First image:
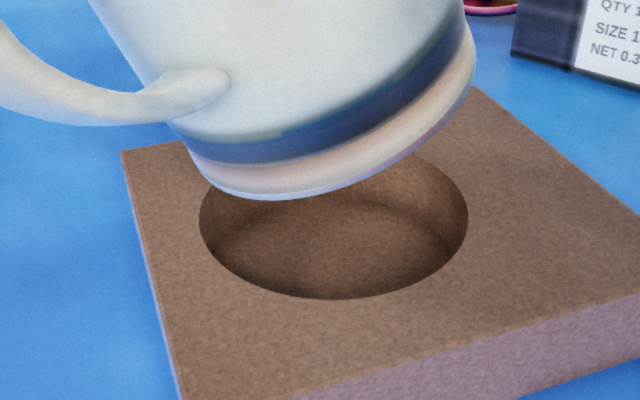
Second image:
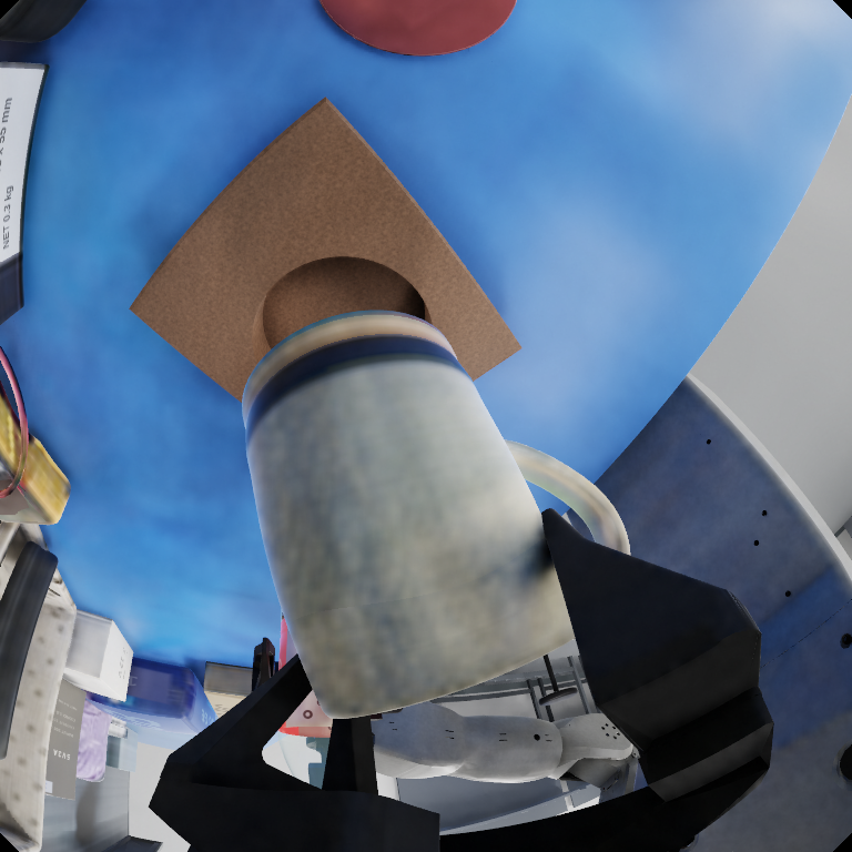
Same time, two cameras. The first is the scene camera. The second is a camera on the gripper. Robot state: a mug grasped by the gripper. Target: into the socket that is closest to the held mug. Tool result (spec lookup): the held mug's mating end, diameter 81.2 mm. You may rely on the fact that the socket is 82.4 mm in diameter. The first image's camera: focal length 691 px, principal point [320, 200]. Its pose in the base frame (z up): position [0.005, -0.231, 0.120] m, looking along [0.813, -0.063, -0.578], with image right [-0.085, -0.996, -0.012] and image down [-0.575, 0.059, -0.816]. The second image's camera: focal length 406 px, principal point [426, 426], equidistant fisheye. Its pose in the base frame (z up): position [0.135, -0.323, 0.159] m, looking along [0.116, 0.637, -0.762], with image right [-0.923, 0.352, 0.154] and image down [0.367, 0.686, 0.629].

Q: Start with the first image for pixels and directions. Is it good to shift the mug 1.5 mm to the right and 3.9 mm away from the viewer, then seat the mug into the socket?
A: Not yet. Tilt the mug's back end 20 degrees to the right and 7 degrees away from the viewer, pivoting on its leading end. Then make that move, and push it straight in.

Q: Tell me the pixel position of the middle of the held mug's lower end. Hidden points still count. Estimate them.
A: [327, 92]

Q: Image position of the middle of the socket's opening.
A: [333, 206]

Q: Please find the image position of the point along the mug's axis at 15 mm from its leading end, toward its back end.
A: [307, 46]

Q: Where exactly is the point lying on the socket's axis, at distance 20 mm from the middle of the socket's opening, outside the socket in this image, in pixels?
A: [333, 151]

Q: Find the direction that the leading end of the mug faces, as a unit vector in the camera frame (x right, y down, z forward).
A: [0.36, 0.69, 0.63]

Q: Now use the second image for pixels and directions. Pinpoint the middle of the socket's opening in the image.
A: [342, 345]

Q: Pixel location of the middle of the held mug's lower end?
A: [352, 396]

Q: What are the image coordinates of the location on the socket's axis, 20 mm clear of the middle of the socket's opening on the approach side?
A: [341, 367]

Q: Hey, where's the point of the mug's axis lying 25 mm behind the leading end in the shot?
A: [371, 453]

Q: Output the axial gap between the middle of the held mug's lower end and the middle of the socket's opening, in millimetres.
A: 40.9

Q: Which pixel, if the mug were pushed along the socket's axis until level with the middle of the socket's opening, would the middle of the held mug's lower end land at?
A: [351, 344]

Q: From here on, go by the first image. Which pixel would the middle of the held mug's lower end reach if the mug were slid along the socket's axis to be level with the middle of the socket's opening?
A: [328, 214]

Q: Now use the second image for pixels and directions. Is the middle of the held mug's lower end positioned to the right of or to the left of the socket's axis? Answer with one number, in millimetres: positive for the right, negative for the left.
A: +4.1

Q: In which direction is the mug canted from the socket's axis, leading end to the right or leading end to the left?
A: Left

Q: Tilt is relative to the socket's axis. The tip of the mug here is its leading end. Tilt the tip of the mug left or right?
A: Right
